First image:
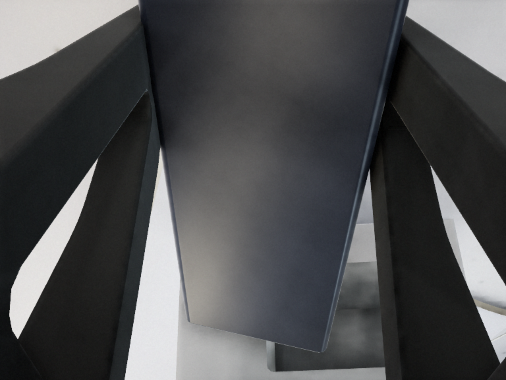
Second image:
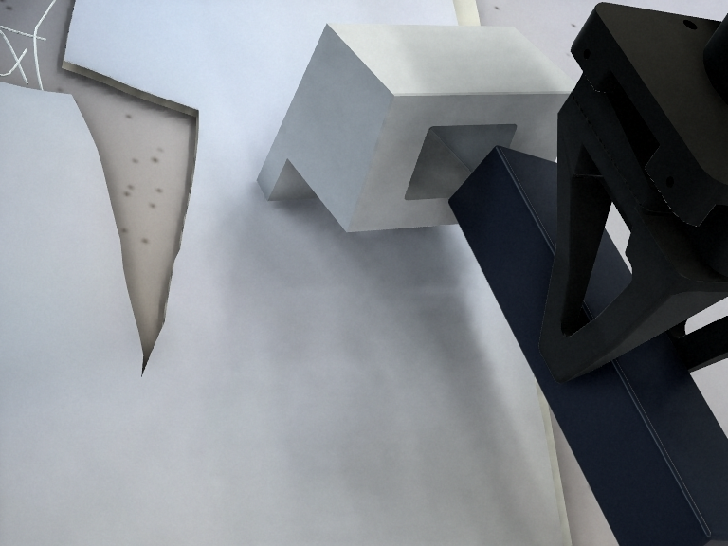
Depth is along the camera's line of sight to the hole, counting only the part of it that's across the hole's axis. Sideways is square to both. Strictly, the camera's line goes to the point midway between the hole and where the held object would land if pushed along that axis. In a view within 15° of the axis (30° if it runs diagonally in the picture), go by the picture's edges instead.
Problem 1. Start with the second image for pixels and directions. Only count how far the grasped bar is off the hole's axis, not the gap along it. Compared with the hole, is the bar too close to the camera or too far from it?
Too far
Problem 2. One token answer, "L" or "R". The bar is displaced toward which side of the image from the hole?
R
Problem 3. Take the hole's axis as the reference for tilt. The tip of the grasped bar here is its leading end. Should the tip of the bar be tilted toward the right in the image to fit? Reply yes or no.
no
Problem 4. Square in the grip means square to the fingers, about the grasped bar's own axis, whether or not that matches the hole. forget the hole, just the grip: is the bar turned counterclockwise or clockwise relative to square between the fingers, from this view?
clockwise
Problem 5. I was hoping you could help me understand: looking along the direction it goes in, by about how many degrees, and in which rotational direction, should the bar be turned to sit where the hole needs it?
14° counterclockwise
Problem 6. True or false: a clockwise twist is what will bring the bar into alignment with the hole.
False
